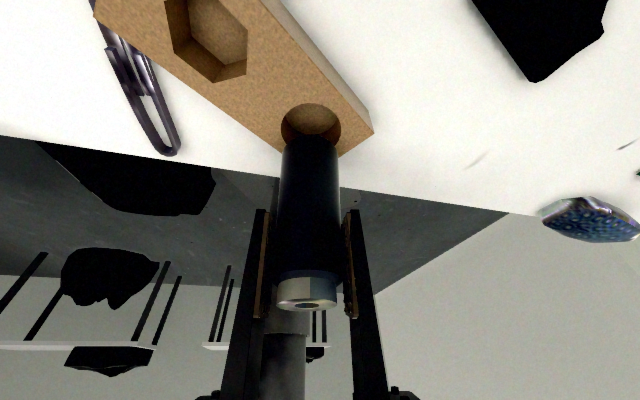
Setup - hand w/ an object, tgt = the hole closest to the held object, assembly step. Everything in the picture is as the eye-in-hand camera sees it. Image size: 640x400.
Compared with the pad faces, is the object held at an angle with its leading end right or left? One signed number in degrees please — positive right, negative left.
0
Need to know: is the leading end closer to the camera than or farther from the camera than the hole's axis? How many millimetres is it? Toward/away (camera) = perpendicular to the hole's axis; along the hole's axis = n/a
farther, 13.8 mm
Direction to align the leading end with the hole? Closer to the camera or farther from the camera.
closer
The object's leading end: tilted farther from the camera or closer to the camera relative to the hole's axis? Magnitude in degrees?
closer, 1°
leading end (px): (310, 155)
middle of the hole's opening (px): (311, 132)
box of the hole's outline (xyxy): [280, 103, 341, 155]
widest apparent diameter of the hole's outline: 61 px
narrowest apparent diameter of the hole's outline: 52 px
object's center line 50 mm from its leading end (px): (309, 212)
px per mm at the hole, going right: 1.4
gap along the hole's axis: 9.3 mm
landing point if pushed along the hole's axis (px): (310, 147)
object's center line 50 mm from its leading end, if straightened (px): (309, 211)
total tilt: 1°
